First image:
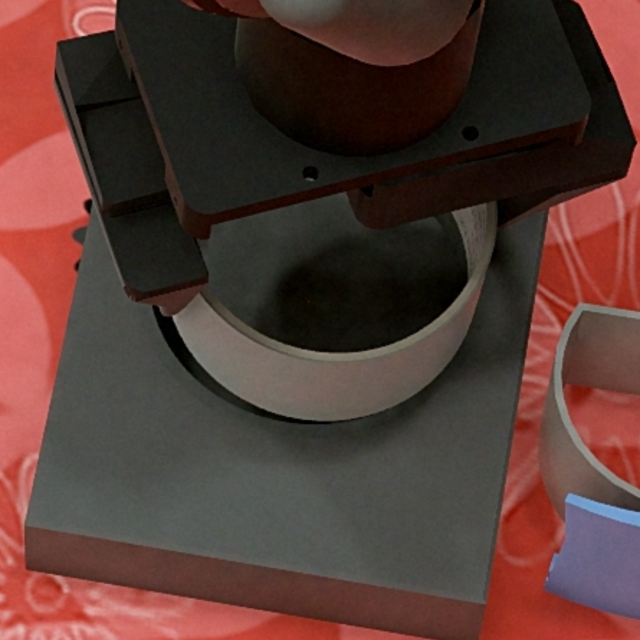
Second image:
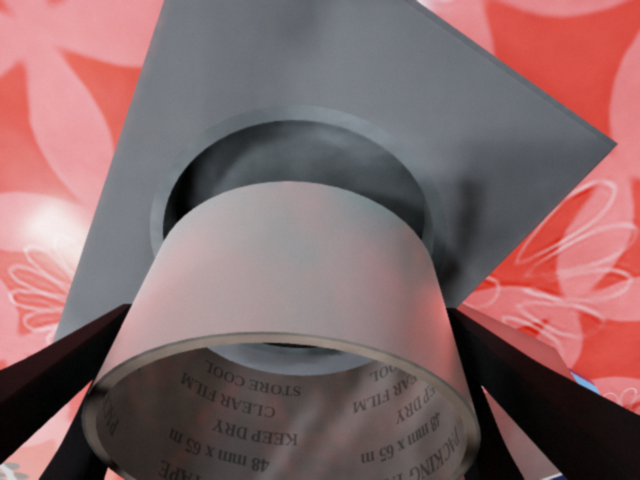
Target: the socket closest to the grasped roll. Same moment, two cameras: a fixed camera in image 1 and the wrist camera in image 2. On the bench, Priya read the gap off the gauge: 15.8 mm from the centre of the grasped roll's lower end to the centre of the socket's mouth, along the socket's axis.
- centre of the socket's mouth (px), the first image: [310, 277]
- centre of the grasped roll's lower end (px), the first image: [321, 271]
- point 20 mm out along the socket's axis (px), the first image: [314, 242]
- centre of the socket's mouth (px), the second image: [298, 253]
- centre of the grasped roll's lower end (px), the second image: [296, 300]
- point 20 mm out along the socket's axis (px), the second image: [295, 292]
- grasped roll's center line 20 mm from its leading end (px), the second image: [291, 357]
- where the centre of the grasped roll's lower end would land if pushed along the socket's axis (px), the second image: [298, 269]
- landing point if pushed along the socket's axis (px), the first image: [318, 298]

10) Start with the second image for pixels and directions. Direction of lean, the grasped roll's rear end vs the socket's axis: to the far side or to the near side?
far side

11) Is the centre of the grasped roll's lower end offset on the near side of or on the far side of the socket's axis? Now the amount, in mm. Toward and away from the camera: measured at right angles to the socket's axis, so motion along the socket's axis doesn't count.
6.5 mm to the far side

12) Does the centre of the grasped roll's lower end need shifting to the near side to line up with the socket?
yes

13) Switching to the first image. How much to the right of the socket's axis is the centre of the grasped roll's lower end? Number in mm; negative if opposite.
2.6

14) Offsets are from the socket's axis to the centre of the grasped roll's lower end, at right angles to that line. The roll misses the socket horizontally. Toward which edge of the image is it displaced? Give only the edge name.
right
